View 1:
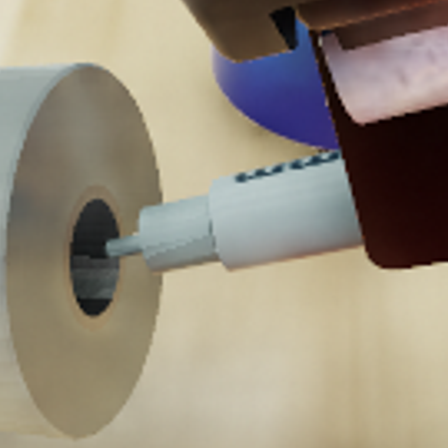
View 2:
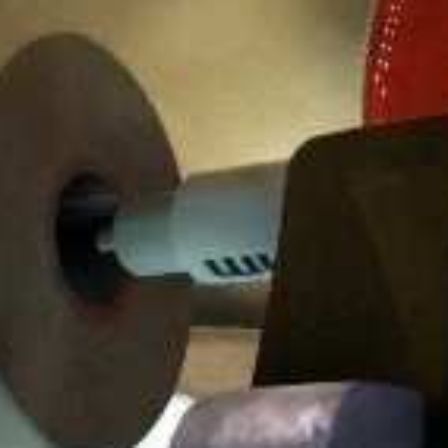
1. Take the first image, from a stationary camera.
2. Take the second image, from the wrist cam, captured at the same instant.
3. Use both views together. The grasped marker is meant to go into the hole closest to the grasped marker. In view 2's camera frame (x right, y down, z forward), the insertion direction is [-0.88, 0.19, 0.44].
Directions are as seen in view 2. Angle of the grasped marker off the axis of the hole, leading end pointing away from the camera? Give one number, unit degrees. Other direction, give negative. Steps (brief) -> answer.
If it were straight, the grasped marker would be seen about 58° from end-on
It's seen about 45° from end-on
Its back end leans 58 - 45 = 13° toward the camera, so its leading end points away from the camera
=> 13
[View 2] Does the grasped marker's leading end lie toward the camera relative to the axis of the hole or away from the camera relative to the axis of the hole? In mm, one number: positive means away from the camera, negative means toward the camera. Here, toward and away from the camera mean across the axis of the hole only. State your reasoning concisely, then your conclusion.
View 2: leading end at (97,241), hole at (93,239)
View 1: leading end at (105,250), hole at (96,258)
Let g be the gap along the axis, d the offset away from view 2's camera, and s the offset downward in view 2
s ≈ 0.3 mm
In view 2 it looks 0.5 mm out along the axis: 0.85 g + 0.53 d = 0.5
In view 1 it looks -1.0 mm across the axis (down is positive): 0.95 d - 0.31 s = -1.0
Solving: g = 1.2 mm, d = -1.0 mm
=> -1.0
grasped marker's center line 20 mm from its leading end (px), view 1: (249,220)
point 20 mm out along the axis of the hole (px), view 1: (237,263)
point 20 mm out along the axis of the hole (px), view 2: (248,218)
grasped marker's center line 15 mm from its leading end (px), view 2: (196,228)
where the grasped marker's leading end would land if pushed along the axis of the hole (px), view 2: (88,242)
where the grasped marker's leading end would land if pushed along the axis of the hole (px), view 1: (96,250)
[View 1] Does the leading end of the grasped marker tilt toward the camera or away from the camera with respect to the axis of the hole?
toward
